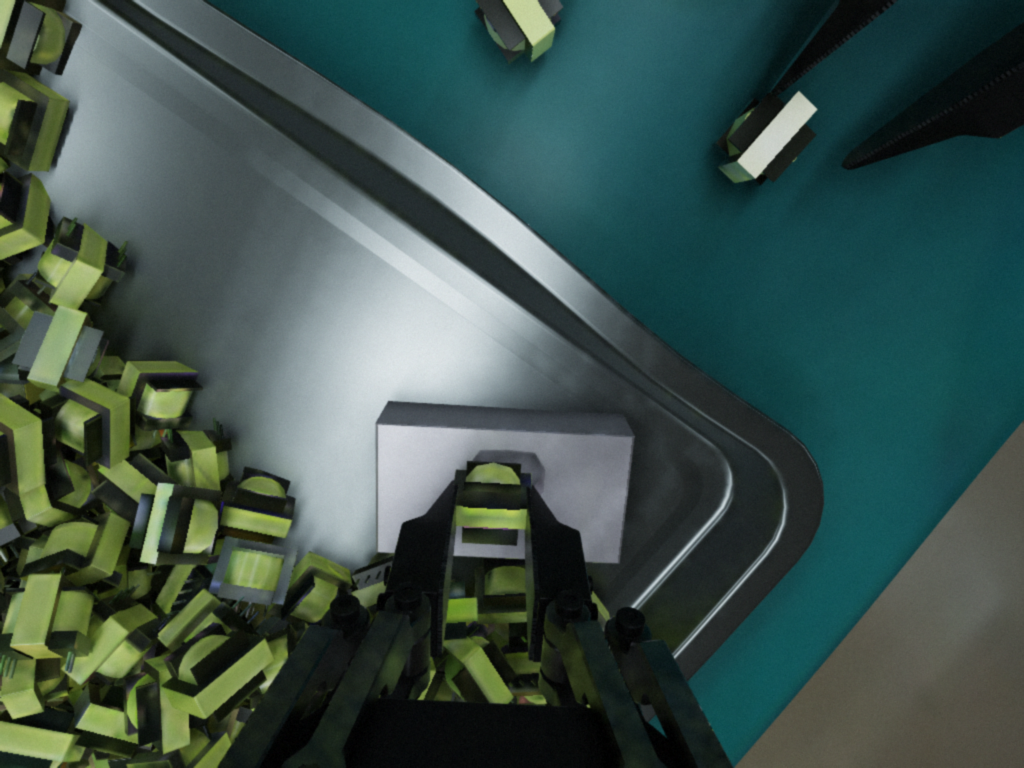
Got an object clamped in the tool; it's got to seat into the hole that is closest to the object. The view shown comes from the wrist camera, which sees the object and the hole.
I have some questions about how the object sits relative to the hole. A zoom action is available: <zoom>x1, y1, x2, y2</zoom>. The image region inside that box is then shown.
<zoom>360, 350, 570, 560</zoom>
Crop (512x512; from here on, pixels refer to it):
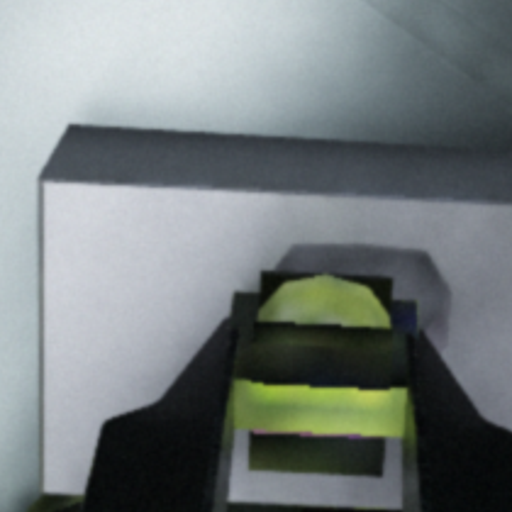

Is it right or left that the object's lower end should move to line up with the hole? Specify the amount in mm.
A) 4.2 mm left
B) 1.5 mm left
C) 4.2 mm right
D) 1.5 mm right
C

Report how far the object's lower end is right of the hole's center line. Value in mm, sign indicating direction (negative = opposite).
-4.2

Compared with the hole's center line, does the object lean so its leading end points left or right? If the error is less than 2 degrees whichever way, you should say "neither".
neither

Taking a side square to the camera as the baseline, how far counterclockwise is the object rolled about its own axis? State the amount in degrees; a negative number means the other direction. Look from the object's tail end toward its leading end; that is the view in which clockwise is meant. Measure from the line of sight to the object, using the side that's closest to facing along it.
0

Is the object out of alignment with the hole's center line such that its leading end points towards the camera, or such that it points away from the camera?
towards

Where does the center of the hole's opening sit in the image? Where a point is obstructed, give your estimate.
(355, 314)

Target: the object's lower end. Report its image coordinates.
(324, 319)

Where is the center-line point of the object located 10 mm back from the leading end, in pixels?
(321, 365)

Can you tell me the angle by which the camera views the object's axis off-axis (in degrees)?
36

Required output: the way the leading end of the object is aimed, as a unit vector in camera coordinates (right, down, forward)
[0.01, -0.45, 0.89]

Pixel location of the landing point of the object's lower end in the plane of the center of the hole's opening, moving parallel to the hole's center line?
(324, 310)
